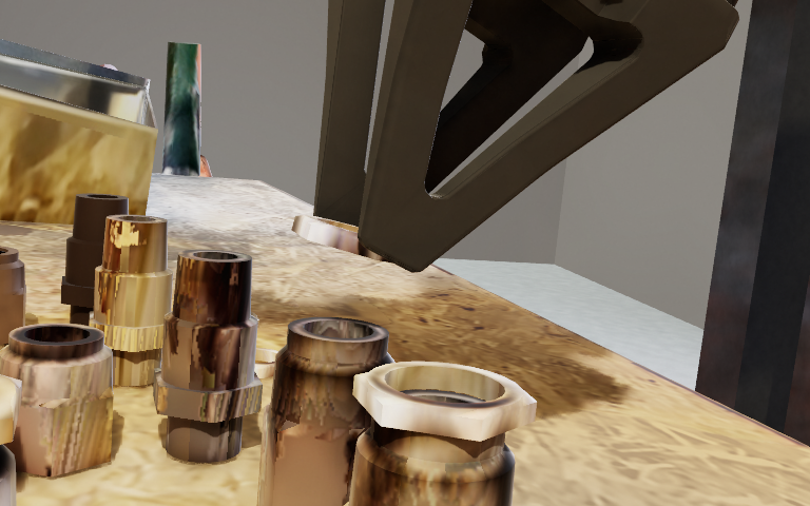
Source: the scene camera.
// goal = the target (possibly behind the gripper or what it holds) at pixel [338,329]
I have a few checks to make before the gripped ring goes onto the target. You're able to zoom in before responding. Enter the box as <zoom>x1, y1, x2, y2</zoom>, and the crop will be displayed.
<zoom>230, 200, 430, 400</zoom>
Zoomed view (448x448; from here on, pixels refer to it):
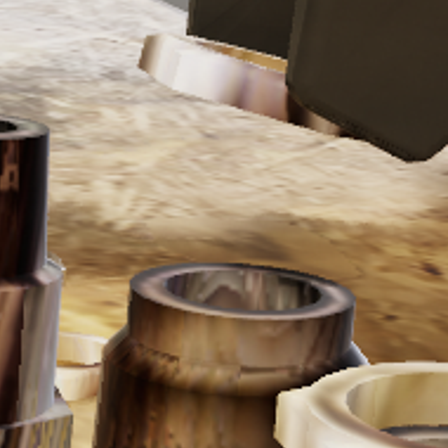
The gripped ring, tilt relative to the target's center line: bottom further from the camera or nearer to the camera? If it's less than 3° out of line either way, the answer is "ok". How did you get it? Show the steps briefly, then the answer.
If it were straight, the gripped ring would be seen about 81° from end-on
It's seen about 86° from end-on
Its top leans 86 - 81 = 5° further from the camera, so its bottom points nearer to the camera
Answer: Nearer
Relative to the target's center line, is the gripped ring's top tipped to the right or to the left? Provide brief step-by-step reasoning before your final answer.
Bottom at (280, 109)
10 mm back along its center line: (308, 6)
If it were straight, that would be at (289, 3)
The difference has a component of 19.4 px to the right
At about 10.66 px/mm, that's 19.4 / 10.66 = 1.8 mm
Its top leans asin(1.8 / 10) = 10° that way, so its bottom points to the left
Answer: Right
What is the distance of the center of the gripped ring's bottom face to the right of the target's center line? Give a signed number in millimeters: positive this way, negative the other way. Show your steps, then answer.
Bottom at (280, 109), target at (243, 289)
Gap along the axis ≈ 16.5 mm
Pushed straight on, it lands at (266, 280)
Its miss has a component of 21.9 px to the right
Scale that way ≈ 10.59 px/mm
Offset = 21.9 / 10.59 = 2.1 mm
Answer: 2.1
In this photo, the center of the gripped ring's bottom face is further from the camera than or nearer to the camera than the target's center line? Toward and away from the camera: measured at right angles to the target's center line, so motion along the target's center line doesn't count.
Further
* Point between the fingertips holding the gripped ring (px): (293, 103)
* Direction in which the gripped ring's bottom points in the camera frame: [-0.27, 0.96, 0.07]
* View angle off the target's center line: 76°
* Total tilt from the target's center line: 11°
